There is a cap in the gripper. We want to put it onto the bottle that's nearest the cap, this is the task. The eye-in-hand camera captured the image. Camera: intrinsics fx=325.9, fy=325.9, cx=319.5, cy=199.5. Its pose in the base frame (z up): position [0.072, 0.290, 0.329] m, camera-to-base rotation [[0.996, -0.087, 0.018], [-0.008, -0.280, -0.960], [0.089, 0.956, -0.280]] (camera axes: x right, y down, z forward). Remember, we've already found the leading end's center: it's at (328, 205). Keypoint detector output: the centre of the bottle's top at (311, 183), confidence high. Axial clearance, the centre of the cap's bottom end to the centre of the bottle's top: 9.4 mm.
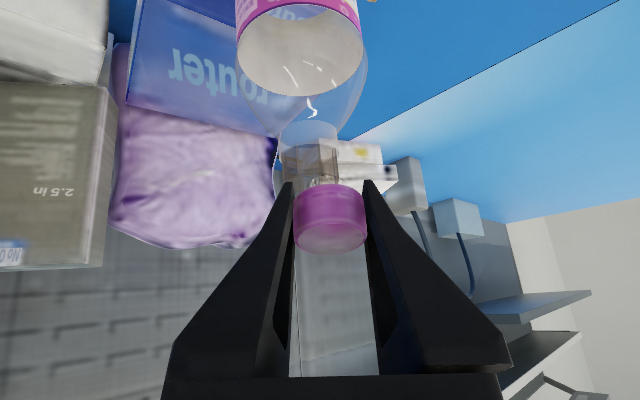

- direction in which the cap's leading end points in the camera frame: [-0.05, -0.82, 0.58]
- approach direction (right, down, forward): [-0.09, -0.96, 0.28]
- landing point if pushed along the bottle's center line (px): (326, 184)

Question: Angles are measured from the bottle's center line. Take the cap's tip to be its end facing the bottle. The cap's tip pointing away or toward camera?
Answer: away

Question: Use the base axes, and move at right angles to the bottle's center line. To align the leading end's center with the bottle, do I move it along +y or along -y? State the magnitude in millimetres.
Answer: +y, 3.2 mm

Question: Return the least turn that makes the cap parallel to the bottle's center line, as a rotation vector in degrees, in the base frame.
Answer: [19, 2, 0]

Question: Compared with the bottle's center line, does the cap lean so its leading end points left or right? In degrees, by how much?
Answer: right, 2°

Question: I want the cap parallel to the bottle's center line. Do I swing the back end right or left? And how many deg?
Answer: right, 2°

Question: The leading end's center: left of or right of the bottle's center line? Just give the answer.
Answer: right

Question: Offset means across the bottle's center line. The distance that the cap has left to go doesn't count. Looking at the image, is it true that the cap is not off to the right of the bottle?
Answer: No

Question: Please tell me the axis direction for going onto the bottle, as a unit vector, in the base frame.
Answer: [0.00, 0.00, -1.00]

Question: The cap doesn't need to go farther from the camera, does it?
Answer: No, it doesn't.

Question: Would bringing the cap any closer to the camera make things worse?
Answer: No
